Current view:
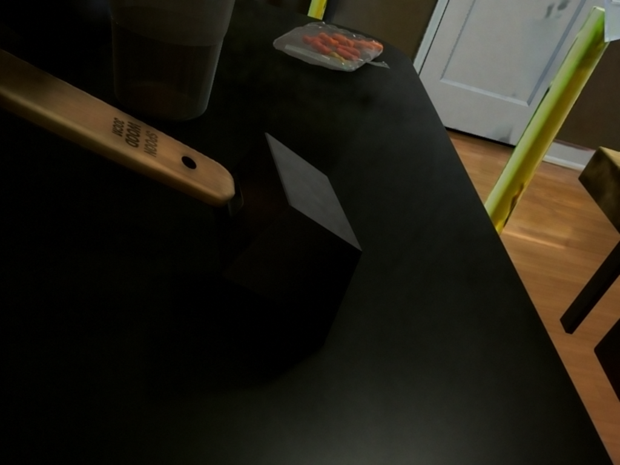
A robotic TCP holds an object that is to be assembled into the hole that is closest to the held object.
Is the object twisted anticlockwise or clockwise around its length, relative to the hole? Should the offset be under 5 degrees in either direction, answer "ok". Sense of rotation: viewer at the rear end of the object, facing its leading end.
Clockwise
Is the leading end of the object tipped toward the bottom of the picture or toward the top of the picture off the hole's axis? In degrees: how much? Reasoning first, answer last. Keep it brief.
Leading end at (231, 192)
50 mm back along its center line: (105, 128)
If it were straight, that would be at (110, 118)
The difference has a component of 11.2 px toward the bottom of the picture
At about 3.05 px/mm, that's 11.2 / 3.05 = 3.7 mm
Its rear end leans asin(3.7 / 50) = 4° that way, so its leading end points toward the top of the picture
Answer: Up, 4 degrees
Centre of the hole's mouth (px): (233, 194)
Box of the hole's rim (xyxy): [224, 172, 243, 217]
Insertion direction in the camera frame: [0.71, 0.44, 0.56]
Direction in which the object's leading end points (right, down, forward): [0.74, 0.38, 0.56]
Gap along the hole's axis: 1.2 mm
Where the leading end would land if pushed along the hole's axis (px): (233, 194)
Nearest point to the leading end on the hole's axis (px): (231, 192)
